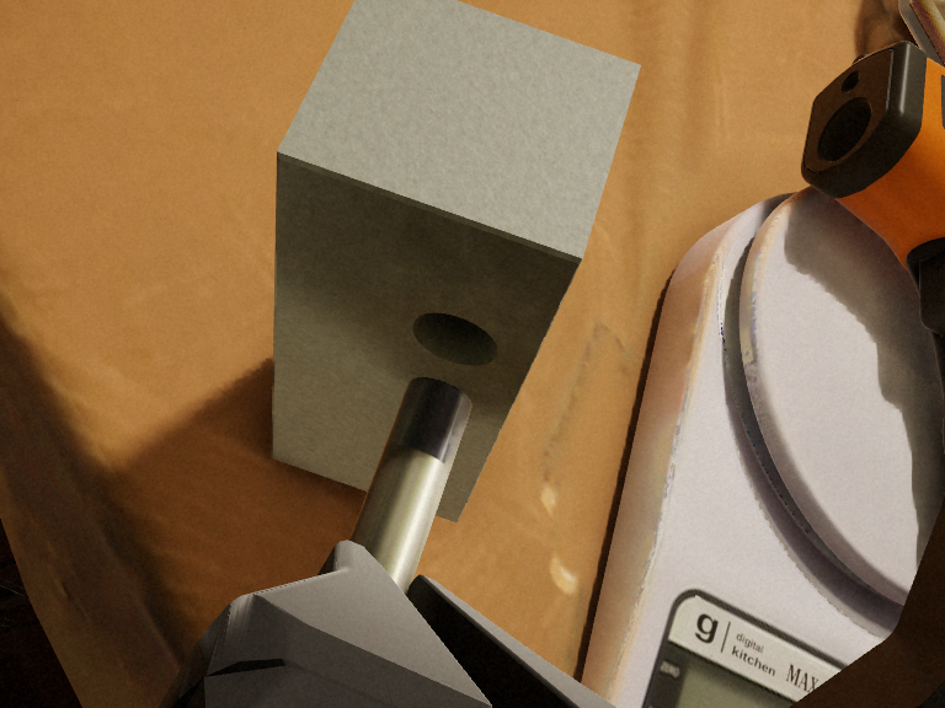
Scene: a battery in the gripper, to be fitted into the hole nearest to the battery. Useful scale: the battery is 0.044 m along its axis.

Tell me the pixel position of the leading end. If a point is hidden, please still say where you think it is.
(443, 387)

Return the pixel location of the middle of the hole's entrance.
(455, 339)

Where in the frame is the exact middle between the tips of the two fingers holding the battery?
(366, 597)

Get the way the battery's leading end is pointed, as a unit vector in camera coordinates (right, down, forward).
[0.29, -0.84, 0.46]

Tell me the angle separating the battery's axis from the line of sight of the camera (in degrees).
65 degrees

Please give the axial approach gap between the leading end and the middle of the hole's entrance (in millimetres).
10.1 mm

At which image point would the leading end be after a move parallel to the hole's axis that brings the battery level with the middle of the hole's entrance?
(462, 333)

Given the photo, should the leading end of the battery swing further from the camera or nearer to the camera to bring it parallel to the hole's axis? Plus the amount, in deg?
Further, 2 degrees

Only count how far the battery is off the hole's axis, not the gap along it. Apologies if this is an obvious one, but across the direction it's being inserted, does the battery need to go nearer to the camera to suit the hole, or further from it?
further

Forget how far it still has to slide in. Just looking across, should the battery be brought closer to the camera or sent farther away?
farther away

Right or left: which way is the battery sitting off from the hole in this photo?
right

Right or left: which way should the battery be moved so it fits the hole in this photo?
left
